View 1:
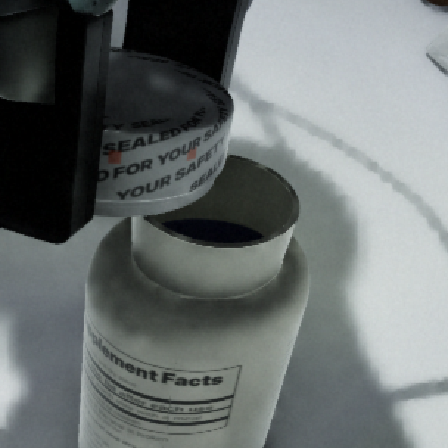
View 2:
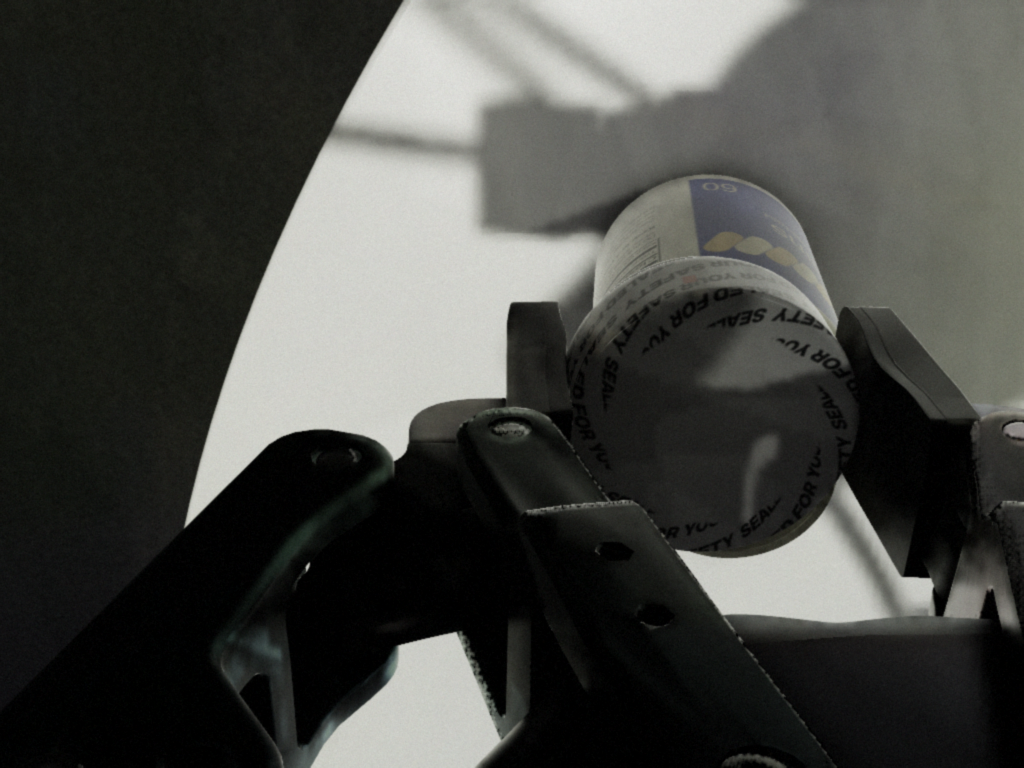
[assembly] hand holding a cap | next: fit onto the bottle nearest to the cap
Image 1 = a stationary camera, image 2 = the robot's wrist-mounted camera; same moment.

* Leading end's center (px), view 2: [692, 374]
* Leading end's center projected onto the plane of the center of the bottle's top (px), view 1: [110, 181]

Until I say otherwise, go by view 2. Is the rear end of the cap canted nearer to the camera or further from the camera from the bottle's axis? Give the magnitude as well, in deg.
Nearer, 1°
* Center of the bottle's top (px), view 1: [220, 194]

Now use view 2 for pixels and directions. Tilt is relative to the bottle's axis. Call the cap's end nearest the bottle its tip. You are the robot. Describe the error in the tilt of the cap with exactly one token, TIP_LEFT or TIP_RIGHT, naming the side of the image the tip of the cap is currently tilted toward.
TIP_LEFT

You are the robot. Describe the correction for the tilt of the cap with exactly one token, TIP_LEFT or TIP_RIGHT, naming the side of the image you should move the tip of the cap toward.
TIP_RIGHT
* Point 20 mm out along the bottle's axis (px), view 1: [236, 113]
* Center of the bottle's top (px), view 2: [731, 472]
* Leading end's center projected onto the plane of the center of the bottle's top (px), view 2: [691, 363]

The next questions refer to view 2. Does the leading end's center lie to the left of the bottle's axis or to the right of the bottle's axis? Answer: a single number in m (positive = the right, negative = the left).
-0.004

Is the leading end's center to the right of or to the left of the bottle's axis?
Left
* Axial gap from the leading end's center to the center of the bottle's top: 0.004 m

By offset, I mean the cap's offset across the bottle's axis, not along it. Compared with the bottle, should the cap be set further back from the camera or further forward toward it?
Further back

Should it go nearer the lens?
No
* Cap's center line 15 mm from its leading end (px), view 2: [710, 420]
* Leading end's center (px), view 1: [111, 165]
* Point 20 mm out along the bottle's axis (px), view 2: [742, 546]
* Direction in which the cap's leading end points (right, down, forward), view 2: [-0.02, -0.42, 0.91]
